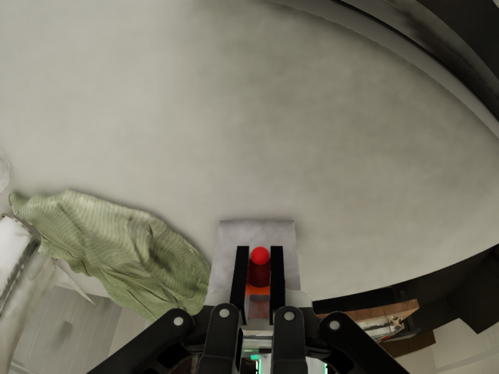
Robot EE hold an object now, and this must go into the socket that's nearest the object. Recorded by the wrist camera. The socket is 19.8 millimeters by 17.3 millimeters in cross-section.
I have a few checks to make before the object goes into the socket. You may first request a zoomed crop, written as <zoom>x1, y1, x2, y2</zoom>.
<zoom>210, 230, 310, 330</zoom>
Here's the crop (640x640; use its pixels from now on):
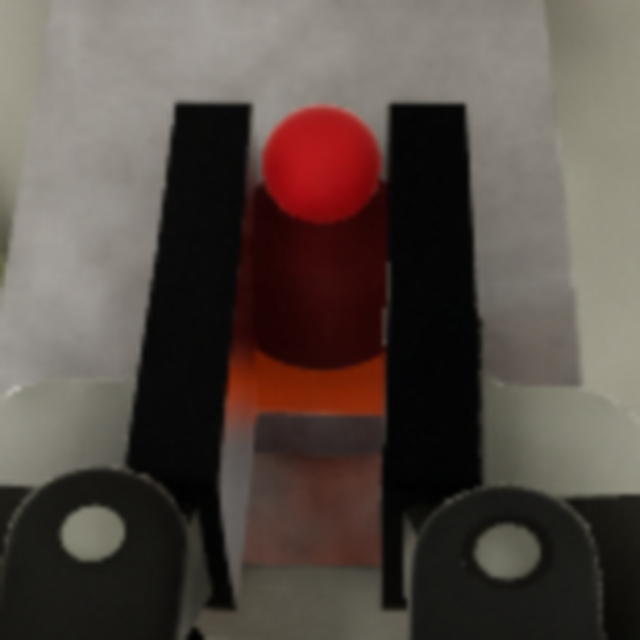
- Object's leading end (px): [324, 359]
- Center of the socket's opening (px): [328, 378]
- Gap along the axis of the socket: 11 mm
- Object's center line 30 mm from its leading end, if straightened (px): [322, 194]
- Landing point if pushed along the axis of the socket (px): [325, 403]
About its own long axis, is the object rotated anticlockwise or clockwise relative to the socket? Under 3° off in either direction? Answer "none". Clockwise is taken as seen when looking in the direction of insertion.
none
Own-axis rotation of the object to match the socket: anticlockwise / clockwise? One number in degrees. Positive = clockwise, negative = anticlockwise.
-1
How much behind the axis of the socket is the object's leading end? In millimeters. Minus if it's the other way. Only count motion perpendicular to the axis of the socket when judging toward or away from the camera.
-3
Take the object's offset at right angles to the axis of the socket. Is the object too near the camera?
Yes
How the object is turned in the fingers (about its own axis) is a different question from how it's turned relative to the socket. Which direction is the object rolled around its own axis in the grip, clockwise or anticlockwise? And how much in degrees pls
0°
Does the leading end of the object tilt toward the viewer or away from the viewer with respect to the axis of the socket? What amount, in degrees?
Toward, 13°
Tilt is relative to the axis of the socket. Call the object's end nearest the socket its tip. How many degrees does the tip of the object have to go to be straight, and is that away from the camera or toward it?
13°, away from the camera
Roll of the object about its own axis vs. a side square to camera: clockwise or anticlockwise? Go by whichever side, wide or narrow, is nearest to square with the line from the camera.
Clockwise
